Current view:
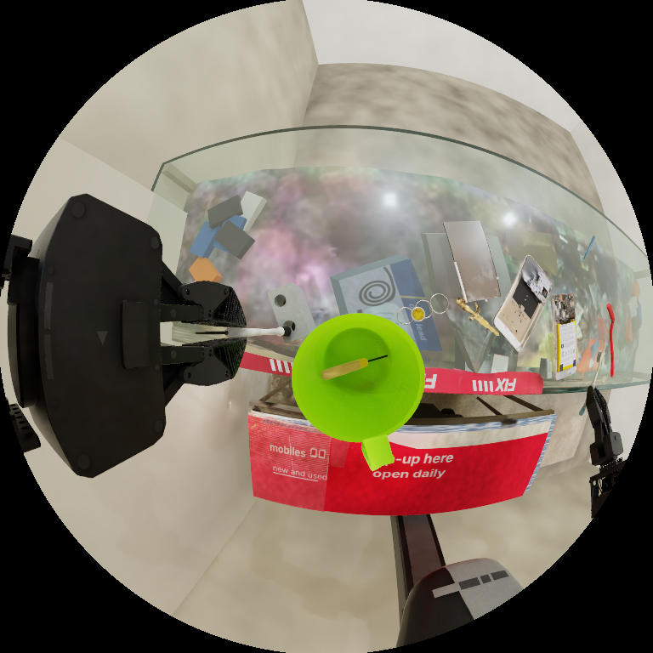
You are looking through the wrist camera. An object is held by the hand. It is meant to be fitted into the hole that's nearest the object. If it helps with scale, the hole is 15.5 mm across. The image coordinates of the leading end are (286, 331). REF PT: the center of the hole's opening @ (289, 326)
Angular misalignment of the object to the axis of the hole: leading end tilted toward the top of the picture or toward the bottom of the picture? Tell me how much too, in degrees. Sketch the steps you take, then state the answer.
Leading end at (286, 331)
50 mm back along its center line: (259, 332)
If it were straight, that would be at (271, 332)
The difference has a component of 0.5 px toward the top of the picture
At about 1.0 px/mm, that's 0.5 / 1.0 = 0.5 mm
Its rear end leans asin(0.5 / 50) = 1° that way, so its leading end points toward the bottom of the picture
=> down, 1°
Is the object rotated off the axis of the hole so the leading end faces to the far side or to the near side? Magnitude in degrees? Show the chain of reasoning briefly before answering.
If it were straight, the object would be seen about 18° from end-on
It's seen about 33° from end-on
Its rear end leans 33 - 18 = 15° to the far side, so its leading end points to the near side
=> near side, 15°
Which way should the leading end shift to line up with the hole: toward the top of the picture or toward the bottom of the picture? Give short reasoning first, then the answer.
Leading end at (286, 331), hole at (289, 326)
Gap along the axis ≈ 3.8 mm
Pushed straight in, it lands at (287, 331)
Its miss has a component of 4.7 px toward the bottom of the picture
Scale that way ≈ 0.83 px/mm
Offset = 4.7 / 0.83 = 5.7 mm
=> up
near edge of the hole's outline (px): (295, 326)
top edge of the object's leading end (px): (286, 325)
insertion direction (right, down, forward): [0.14, 0.00, 0.99]
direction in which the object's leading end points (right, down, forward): [0.39, 0.01, 0.92]
